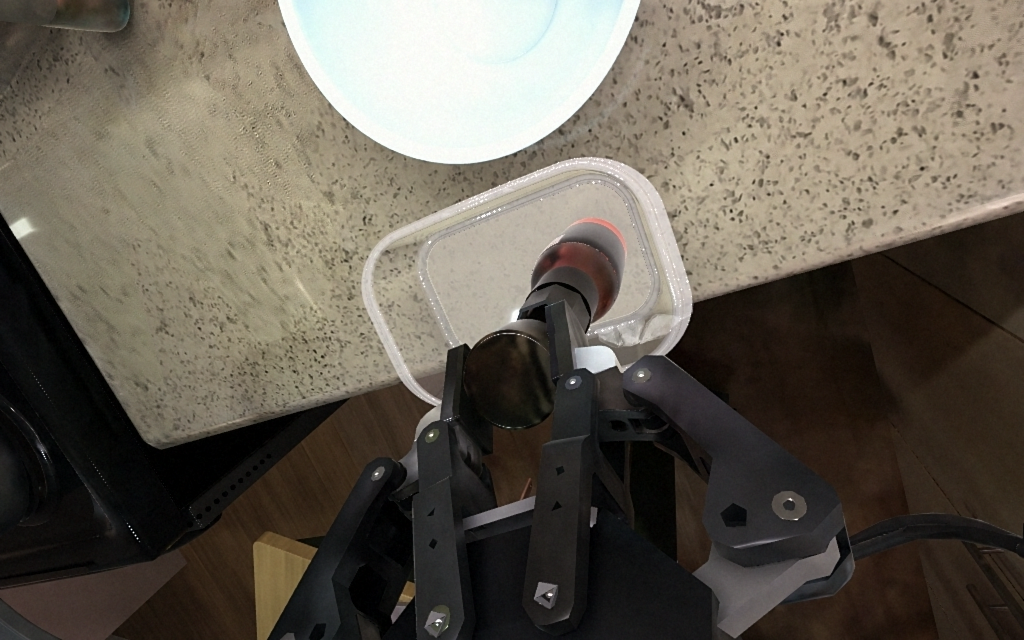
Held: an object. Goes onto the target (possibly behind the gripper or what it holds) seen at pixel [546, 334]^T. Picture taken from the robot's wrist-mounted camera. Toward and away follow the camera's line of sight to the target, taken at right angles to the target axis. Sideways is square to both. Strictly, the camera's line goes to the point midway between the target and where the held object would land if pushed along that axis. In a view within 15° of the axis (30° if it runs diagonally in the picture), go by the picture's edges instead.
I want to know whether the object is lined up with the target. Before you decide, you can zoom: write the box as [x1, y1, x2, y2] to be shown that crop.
[440, 250, 640, 450]
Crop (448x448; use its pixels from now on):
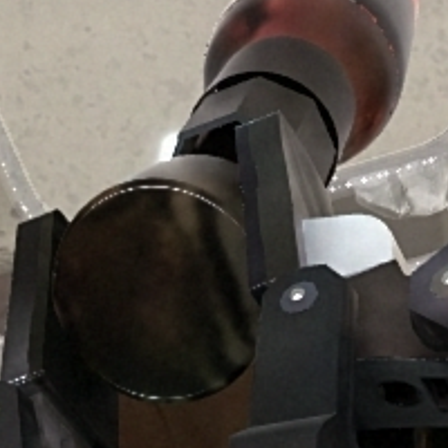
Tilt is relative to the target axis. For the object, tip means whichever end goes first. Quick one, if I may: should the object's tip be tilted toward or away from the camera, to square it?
Toward
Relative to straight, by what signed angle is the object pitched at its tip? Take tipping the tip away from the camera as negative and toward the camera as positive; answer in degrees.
-11°
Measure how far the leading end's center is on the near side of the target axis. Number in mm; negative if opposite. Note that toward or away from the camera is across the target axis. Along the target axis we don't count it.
-6
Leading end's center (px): (199, 257)
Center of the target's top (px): (238, 190)
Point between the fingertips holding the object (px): (177, 206)
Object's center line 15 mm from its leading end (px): (177, 278)
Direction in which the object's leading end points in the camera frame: [0.26, -0.13, 0.96]
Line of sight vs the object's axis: 18°
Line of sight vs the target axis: 25°
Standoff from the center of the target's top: 18 mm
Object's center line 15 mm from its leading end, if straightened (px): (176, 298)
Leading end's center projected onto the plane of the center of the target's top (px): (222, 215)
